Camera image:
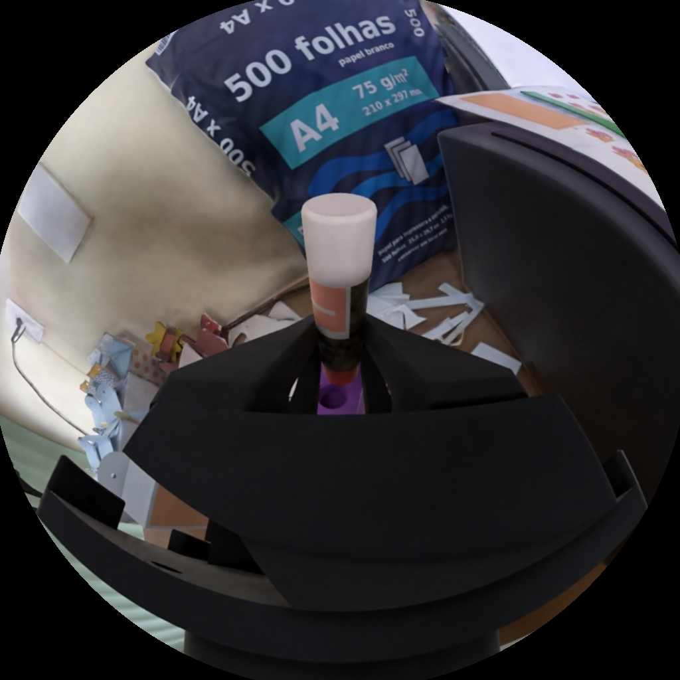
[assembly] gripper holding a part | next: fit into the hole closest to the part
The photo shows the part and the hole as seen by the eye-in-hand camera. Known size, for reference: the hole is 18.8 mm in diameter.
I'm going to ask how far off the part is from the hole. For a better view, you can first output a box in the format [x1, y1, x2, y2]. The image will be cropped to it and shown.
[250, 240, 450, 440]
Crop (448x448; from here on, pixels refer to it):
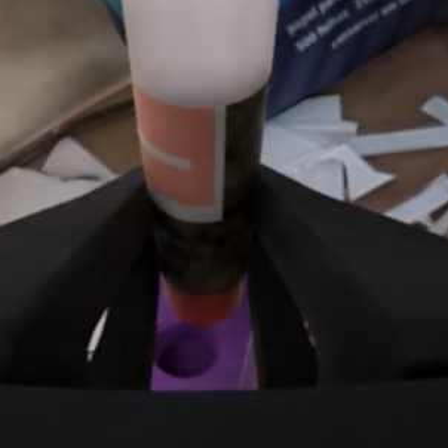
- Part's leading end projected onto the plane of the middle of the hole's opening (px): (205, 336)
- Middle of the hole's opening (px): (184, 344)
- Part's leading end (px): (203, 293)
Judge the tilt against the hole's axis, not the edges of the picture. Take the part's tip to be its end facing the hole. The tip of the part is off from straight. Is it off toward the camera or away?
toward
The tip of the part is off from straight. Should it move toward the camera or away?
away
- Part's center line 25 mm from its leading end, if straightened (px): (201, 235)
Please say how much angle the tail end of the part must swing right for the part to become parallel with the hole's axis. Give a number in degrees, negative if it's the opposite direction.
-1
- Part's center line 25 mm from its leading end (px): (203, 227)
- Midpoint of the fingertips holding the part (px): (202, 191)
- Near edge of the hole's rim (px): (187, 378)
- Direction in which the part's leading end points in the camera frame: [0.01, 0.58, 0.81]
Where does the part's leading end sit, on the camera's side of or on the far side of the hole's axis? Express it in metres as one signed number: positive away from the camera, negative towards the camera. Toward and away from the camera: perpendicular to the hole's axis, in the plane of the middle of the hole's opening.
0.0018
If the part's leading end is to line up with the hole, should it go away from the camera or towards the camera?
Towards
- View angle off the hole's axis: 19°
